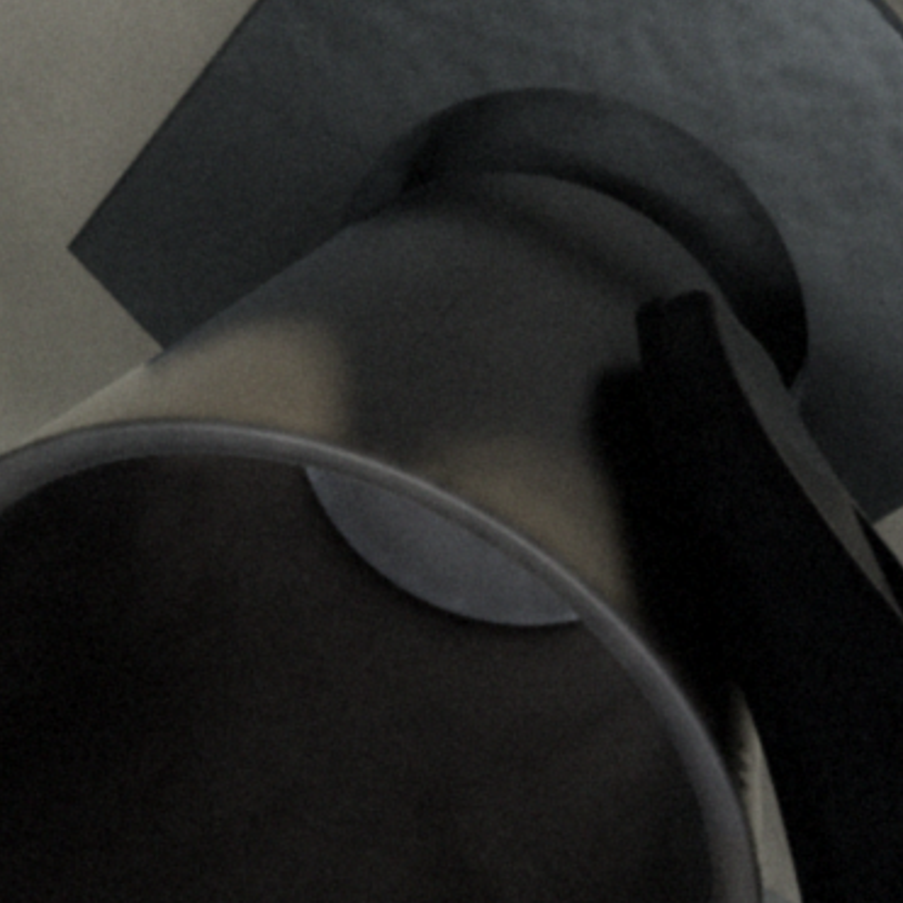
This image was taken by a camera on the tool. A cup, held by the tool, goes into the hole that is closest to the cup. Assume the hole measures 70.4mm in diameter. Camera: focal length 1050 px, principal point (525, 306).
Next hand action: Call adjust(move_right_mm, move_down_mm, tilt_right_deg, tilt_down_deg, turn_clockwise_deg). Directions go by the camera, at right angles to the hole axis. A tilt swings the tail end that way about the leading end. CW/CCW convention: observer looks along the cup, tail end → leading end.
adjust(4.5, -10.3, -5, 2, 0)
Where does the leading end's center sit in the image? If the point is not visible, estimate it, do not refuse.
(511, 412)
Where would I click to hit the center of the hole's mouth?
(551, 338)
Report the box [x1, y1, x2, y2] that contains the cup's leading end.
[284, 173, 758, 621]
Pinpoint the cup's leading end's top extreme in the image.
(512, 172)
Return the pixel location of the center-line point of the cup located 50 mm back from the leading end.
(399, 619)
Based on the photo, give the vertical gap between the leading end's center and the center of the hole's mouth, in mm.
5 mm
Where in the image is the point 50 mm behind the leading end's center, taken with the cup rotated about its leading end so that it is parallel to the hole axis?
(356, 628)
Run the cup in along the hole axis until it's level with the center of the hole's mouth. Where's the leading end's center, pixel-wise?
(521, 399)
